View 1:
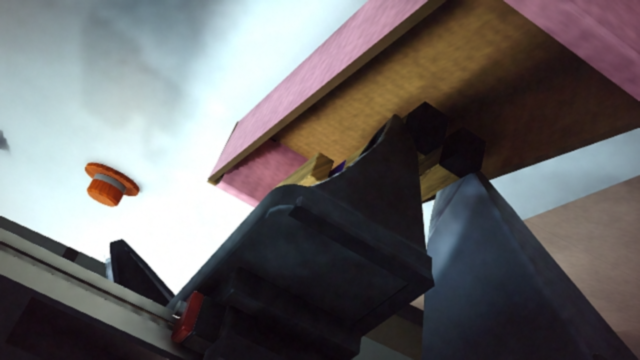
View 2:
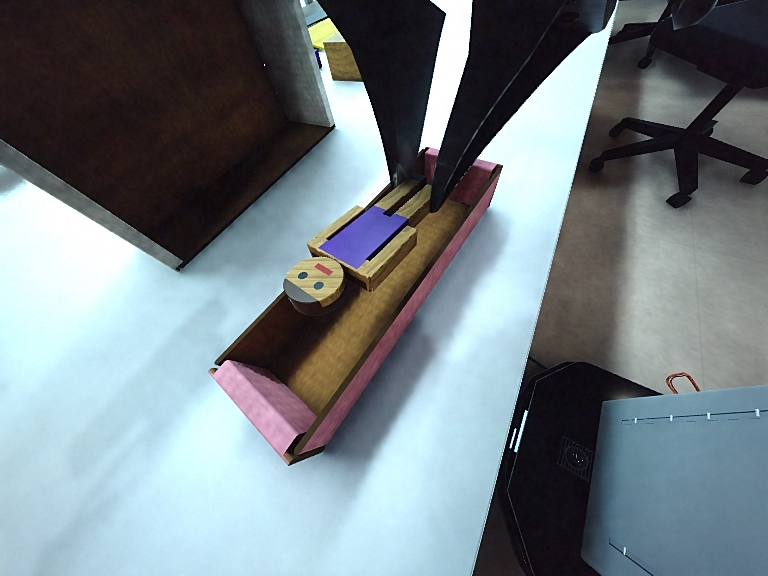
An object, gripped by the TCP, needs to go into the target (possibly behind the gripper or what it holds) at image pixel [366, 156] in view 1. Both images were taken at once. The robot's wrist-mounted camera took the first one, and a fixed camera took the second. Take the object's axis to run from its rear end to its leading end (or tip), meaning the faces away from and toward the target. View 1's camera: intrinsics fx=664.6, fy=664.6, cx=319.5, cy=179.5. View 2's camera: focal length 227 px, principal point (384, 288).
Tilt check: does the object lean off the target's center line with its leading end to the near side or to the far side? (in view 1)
Far side

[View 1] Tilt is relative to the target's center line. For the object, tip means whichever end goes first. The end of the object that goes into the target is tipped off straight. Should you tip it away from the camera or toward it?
toward

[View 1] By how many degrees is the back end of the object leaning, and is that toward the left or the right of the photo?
3°, toward the right.

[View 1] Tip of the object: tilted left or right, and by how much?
Left by 3°

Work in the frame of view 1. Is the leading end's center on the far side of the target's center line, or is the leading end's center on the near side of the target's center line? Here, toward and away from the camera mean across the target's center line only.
Far side

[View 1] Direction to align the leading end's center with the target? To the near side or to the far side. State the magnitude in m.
Near side, 0.0024 m
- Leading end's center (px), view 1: (354, 188)
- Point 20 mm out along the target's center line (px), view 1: (344, 213)
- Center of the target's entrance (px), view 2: (381, 249)
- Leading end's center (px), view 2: (377, 240)
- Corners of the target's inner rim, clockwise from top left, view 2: (421, 152), (496, 171), (302, 439), (224, 356)
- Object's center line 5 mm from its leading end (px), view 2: (376, 231)
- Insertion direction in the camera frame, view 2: [0.13, 0.50, 0.86]
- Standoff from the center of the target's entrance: 0.0102 m
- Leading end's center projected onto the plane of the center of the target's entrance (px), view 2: (380, 253)
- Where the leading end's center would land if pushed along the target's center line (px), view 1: (365, 160)
